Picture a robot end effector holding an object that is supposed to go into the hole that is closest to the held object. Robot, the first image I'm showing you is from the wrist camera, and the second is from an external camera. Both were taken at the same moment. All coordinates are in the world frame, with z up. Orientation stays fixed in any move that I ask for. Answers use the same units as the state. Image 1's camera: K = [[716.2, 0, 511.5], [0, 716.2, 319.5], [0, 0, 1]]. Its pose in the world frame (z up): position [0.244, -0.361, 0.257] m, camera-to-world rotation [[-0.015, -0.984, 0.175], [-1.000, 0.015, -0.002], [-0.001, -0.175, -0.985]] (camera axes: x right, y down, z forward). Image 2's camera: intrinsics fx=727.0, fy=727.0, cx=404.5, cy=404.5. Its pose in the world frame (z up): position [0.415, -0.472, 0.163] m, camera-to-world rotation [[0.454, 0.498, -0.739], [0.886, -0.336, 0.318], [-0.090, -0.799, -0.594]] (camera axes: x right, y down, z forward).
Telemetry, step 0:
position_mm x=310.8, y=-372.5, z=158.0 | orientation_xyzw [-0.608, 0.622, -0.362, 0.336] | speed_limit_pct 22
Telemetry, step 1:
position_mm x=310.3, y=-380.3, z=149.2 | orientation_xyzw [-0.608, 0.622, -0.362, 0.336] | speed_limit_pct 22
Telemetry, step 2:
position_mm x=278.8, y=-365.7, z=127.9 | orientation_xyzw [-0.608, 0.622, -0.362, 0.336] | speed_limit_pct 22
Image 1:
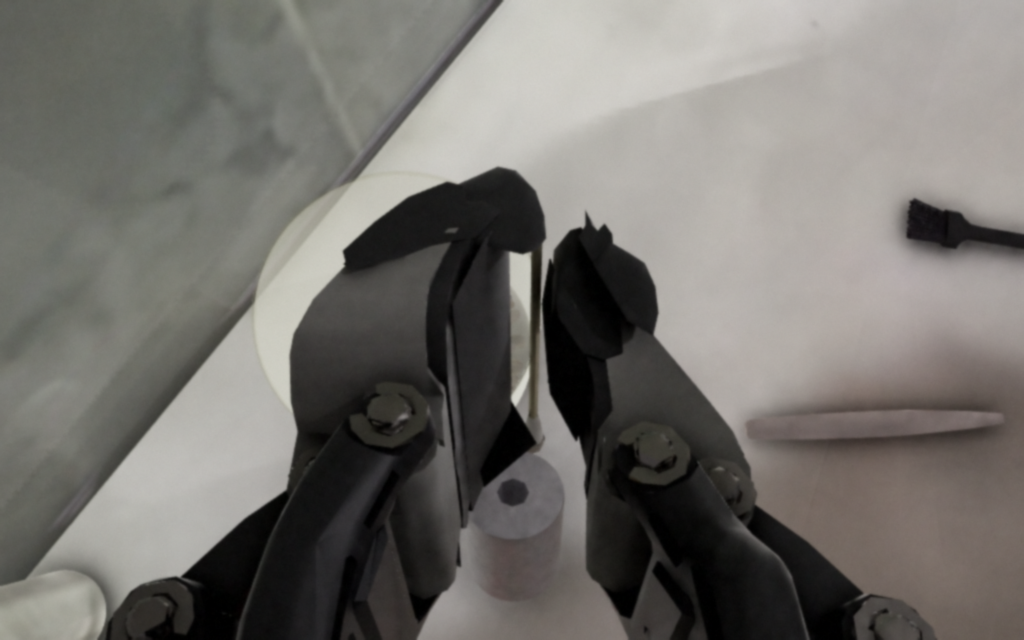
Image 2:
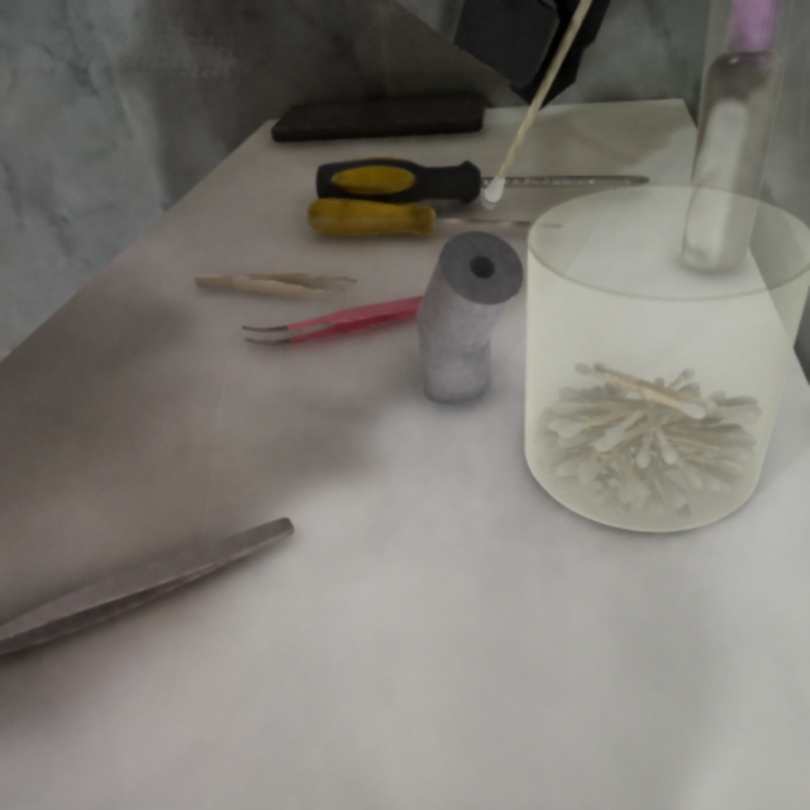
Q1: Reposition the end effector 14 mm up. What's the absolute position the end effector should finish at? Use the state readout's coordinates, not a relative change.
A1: x=278.8, y=-365.7, z=141.9

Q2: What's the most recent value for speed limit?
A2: 22%

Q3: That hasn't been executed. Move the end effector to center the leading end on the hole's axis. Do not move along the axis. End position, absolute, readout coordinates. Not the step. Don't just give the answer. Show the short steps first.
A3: Now at x=278.8, y=-365.7, z=127.9
Move by x=4.1, y=4.8, z=-2.9
x: 278.8 + 4.1 = 282.9
y: -365.7 + 4.8 = -360.9
z: 127.9 - 2.9 = 125.0
Final answer: x=282.9, y=-360.9, z=125.0
